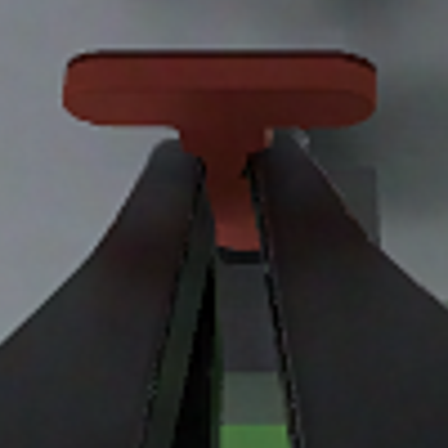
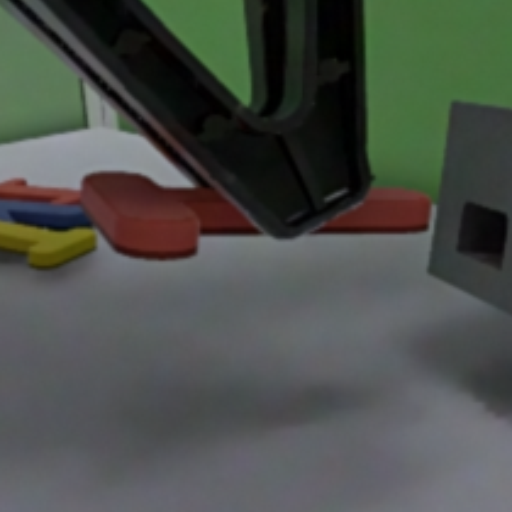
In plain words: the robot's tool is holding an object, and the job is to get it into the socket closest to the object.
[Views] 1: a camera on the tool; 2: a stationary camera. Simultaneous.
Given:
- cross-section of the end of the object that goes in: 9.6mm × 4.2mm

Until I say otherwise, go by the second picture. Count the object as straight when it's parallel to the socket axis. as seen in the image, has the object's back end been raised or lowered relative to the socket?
it's been lowered.
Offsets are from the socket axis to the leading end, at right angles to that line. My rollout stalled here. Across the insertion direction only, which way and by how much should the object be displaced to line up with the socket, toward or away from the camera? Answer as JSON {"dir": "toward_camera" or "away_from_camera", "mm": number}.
{"dir": "away_from_camera", "mm": 3}
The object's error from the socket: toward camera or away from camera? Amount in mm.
Toward camera, 3 mm.
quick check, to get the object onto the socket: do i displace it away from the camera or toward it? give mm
away from the camera, 3 mm
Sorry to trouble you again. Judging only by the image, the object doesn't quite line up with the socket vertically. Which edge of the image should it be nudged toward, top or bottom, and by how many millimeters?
Bottom, 3 mm
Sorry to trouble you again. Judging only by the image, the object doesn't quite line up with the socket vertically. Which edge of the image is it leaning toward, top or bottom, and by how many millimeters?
Top, 3 mm
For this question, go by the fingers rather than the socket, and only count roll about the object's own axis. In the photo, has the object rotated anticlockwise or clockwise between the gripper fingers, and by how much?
It has rotated 6.8° clockwise between the fingers.
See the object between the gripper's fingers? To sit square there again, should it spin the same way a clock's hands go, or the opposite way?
It should spin the opposite way to a clock's hands, by 6.8°.
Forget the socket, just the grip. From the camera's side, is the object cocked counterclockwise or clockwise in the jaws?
clockwise
